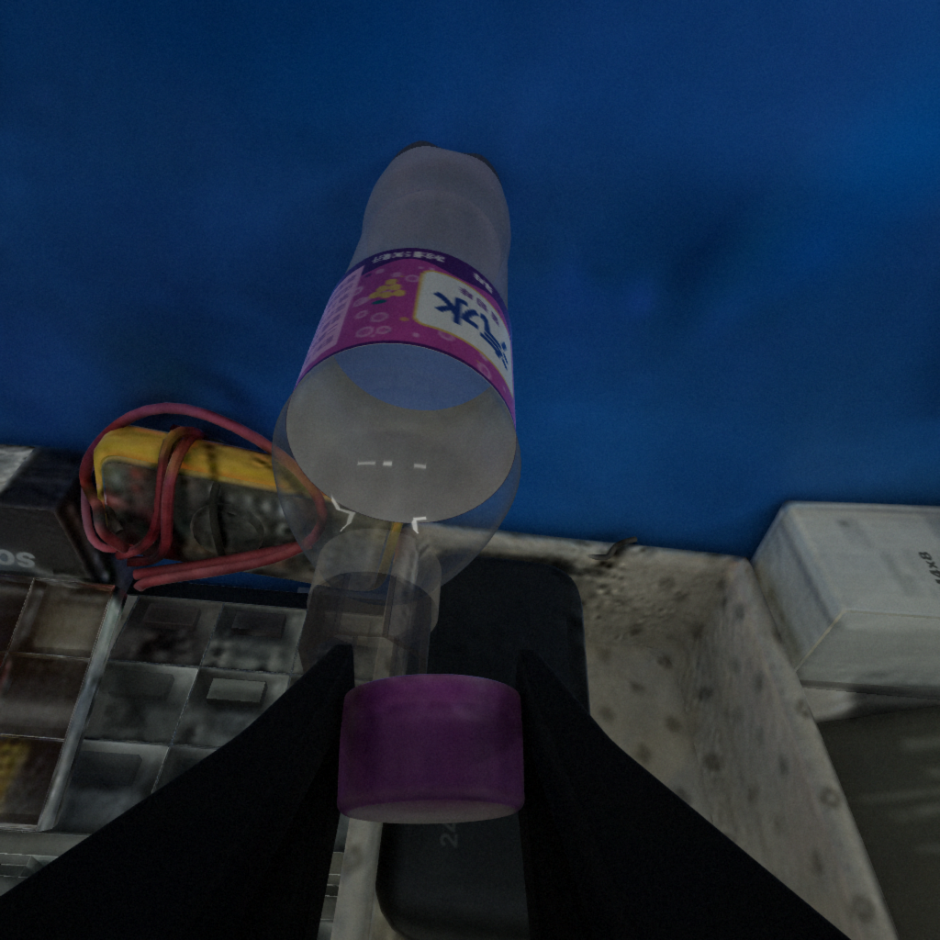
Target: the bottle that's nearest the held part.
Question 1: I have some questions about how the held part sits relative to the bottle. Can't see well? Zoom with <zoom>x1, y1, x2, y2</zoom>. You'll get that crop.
<zoom>200, 460, 620, 880</zoom>
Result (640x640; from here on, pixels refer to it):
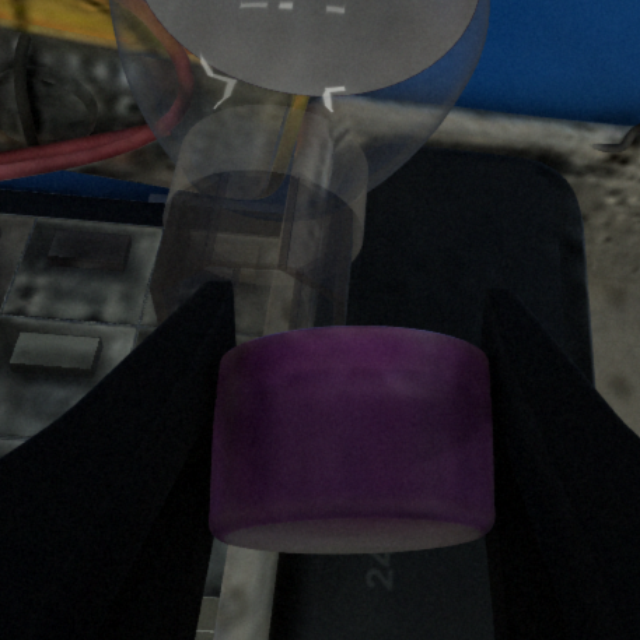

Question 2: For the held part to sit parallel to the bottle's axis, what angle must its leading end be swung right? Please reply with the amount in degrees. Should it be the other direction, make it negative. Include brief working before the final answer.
Leading end at (354, 366)
10 mm back along its center line: (353, 463)
If it were straight, that would be at (347, 457)
The difference has a component of 7.5 px right
At about 9.51 px/mm, that's 7.5 / 9.51 = 0.8 mm
Its rear end leans asin(0.8 / 10) = 5° that way, so its leading end points left
Answer: 5

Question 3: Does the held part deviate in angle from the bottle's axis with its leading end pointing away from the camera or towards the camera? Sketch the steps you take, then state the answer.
If it were straight, the held part would be seen about 63° from end-on
It's seen about 75° from end-on
Its rear end leans 75 - 63 = 12° away from the camera, so its leading end points towards the camera
Answer: towards

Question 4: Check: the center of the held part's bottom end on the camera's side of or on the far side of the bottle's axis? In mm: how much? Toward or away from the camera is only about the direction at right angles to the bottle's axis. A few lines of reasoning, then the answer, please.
Leading end at (354, 366), bottle at (249, 314)
Gap along the axis ≈ 8.3 mm
Pushed straight on, it lands at (359, 300)
Its miss has a component of 25.0 px towards the camera
Scale that way ≈ 4.32 px/mm
Offset = 25.0 / 4.32 = 5.8 mm
Answer: camera's side, 5.8 mm

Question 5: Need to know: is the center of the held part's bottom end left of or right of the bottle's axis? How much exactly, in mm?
right, 12.8 mm

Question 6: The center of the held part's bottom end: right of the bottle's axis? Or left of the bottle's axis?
right

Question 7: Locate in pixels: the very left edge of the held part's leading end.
(217, 364)

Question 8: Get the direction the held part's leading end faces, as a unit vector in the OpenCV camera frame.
[-0.02, -0.81, 0.58]
